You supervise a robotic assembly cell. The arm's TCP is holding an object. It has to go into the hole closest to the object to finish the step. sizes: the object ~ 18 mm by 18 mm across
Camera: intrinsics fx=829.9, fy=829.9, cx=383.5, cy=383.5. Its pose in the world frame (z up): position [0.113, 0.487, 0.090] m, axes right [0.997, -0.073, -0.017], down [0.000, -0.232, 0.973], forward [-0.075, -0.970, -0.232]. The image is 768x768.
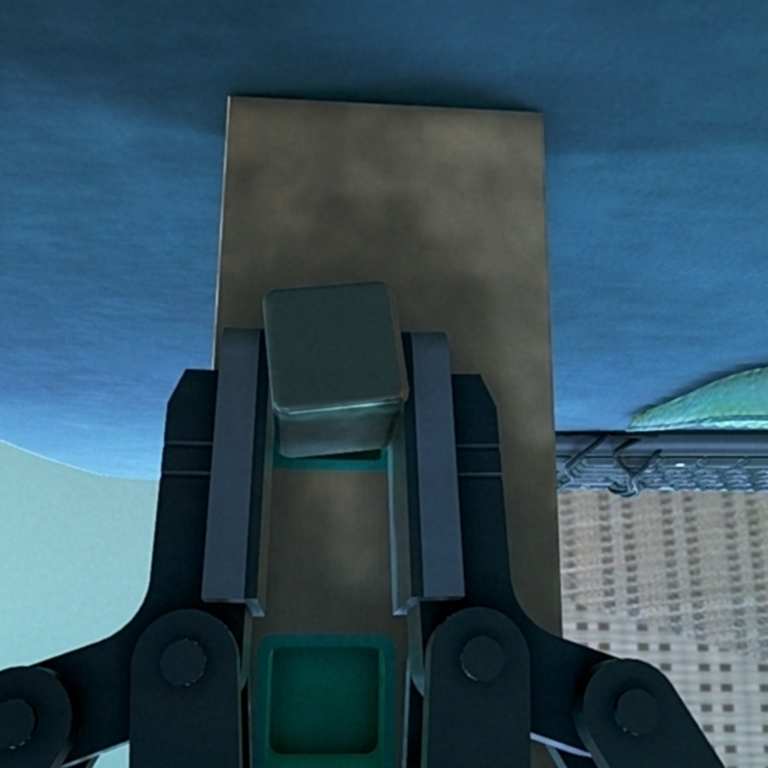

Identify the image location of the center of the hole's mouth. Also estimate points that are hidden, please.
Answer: (333, 405)

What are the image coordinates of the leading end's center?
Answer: (330, 400)

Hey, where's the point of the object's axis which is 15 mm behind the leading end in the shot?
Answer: (333, 365)

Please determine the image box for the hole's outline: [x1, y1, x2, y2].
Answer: [276, 351, 387, 460]

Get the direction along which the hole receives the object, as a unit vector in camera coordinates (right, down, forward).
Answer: [-0.08, 0.23, 0.97]

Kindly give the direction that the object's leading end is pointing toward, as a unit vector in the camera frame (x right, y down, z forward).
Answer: [-0.09, 0.35, 0.93]

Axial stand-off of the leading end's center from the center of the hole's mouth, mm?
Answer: Can't tell exactly when looking along the axis: about 13 to 28 mm. A side view would settle it.

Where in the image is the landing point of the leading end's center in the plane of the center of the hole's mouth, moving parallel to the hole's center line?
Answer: (328, 417)

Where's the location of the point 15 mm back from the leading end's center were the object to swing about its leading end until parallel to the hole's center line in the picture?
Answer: (331, 377)

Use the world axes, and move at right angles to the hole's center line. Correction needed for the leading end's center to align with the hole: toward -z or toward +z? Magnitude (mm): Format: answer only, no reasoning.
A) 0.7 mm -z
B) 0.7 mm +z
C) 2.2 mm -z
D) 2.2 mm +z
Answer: C

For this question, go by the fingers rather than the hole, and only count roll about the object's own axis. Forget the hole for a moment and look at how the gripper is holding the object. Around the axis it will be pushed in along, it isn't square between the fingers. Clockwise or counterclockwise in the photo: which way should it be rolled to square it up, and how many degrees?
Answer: clockwise, 7 degrees

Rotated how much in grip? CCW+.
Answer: +7°

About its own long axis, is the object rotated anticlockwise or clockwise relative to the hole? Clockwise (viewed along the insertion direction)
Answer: Anticlockwise

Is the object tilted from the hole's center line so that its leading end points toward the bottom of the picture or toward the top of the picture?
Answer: Down

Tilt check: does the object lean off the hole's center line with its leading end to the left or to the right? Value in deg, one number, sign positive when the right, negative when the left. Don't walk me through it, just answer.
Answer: -1

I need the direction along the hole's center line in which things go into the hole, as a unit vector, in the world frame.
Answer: [-0.15, -0.99, 0.00]

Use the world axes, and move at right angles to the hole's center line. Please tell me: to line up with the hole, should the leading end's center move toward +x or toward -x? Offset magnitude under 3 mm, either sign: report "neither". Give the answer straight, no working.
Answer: neither

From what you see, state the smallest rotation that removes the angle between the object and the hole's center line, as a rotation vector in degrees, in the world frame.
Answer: [7, -1, 1]

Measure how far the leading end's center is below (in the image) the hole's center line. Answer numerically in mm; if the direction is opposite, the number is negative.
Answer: 2.2

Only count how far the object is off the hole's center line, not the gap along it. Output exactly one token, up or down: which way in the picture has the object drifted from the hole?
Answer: down

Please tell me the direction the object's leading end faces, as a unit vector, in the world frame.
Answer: [-0.16, -0.98, 0.12]

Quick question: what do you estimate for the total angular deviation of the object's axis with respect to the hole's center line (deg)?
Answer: 7°
